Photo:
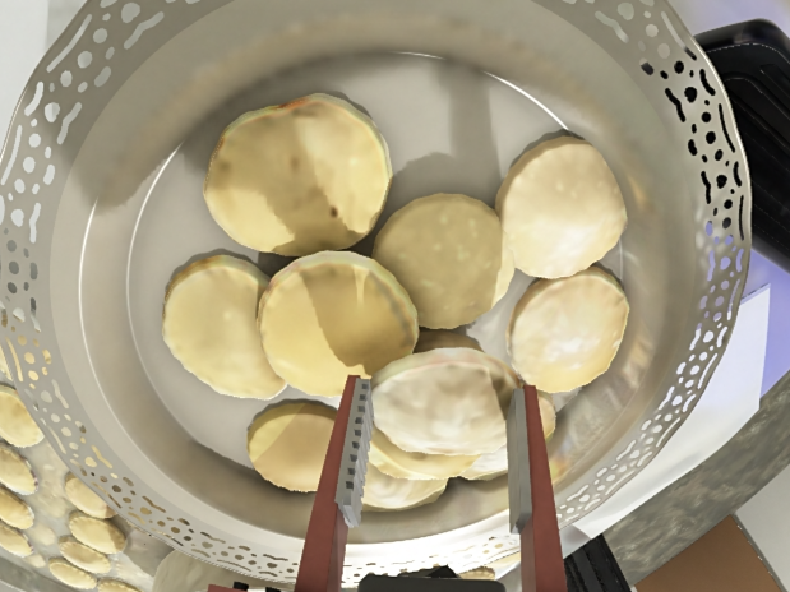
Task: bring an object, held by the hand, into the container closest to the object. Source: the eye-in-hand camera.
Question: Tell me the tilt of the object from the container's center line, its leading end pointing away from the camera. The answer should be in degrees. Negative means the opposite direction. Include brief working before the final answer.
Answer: Leading end at (449,407)
10 mm back along its center line: (448,432)
If it were straight, that would be at (455,428)
The difference has a component of 3.7 px further from the camera
At about 2.19 px/mm, that's 3.7 / 2.19 = 1.7 mm
Its back end leans asin(1.7 / 10) = 10° that way, so its leading end points nearer to the camera
Answer: -10
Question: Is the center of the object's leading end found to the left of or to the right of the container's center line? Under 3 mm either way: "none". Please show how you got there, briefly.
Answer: Leading end at (449,407), container at (385,358)
Gap along the axis ≈ 13.0 mm
Pushed straight in, it lands at (441,384)
Its miss has a component of 48.0 px to the right
Scale that way ≈ 2.91 px/mm
Offset = 48.0 / 2.91 = 16.5 mm
Answer: Right
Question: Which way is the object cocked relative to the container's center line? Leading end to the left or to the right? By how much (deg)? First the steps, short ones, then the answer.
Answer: Leading end at (449,407)
10 mm back along its center line: (448,432)
If it were straight, that would be at (455,428)
The difference has a component of 7.9 px to the left
At about 3.13 px/mm, that's 7.9 / 3.13 = 2.5 mm
Its back end leans asin(2.5 / 10) = 14° that way, so its leading end points to the right
Answer: Right, 14 degrees
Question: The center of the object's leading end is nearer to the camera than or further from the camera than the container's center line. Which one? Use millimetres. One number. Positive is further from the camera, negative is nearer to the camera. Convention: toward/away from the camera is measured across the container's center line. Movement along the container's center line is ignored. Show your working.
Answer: Leading end at (449,407), container at (385,358)
Gap along the axis ≈ 13.0 mm
Pushed straight in, it lands at (441,384)
Its miss has a component of 38.8 px further from the camera
Scale that way ≈ 2.32 px/mm
Offset = 38.8 / 2.32 = 16.7 mm
Answer: 16.7
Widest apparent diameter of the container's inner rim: 590 px
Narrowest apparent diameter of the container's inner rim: 524 px
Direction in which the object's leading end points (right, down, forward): [0.00, -0.75, 0.66]
